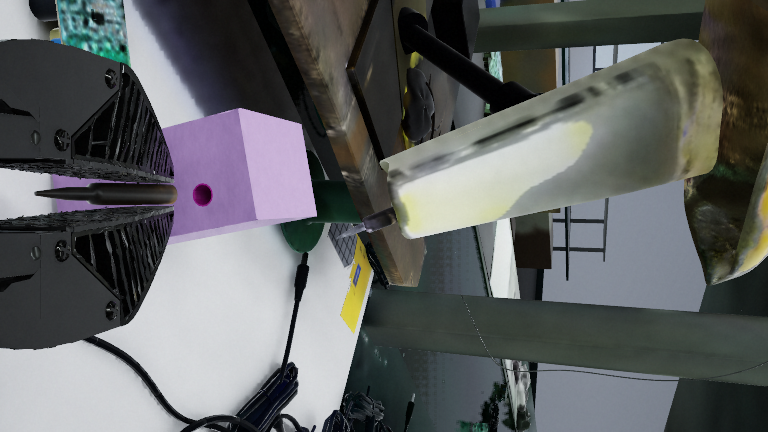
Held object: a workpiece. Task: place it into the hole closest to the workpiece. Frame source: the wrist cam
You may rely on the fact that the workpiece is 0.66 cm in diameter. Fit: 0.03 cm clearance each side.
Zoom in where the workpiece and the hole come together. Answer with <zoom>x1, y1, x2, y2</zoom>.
<zoom>70, 100, 240, 270</zoom>
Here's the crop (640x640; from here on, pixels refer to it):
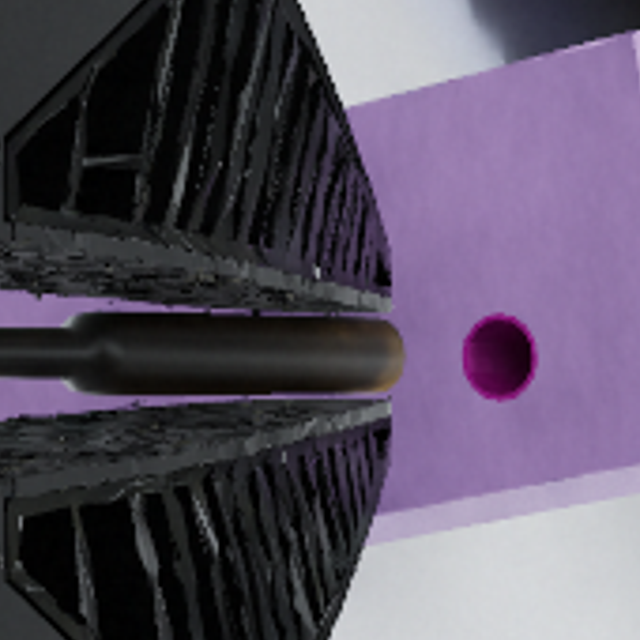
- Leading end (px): (381, 355)
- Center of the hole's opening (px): (499, 357)
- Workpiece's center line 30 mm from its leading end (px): (62, 353)
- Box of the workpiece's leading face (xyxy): [355, 317, 407, 393]
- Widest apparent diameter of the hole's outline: 77 px
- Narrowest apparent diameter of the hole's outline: 65 px
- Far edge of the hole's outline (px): (466, 357)
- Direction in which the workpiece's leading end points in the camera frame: [0.52, -0.02, 0.85]
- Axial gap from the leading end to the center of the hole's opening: 20.6 mm
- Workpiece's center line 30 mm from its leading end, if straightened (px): (127, 352)
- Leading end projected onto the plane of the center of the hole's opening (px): (517, 357)

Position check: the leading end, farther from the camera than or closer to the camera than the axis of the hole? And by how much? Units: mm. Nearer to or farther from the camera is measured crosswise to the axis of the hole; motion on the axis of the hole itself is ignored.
Closer, 2.0 mm

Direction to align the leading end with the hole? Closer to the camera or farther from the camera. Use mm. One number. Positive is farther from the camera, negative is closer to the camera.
2.0

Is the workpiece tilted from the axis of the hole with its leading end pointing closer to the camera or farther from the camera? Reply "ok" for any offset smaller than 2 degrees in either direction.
Closer

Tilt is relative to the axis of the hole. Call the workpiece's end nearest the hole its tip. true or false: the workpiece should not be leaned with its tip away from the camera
false
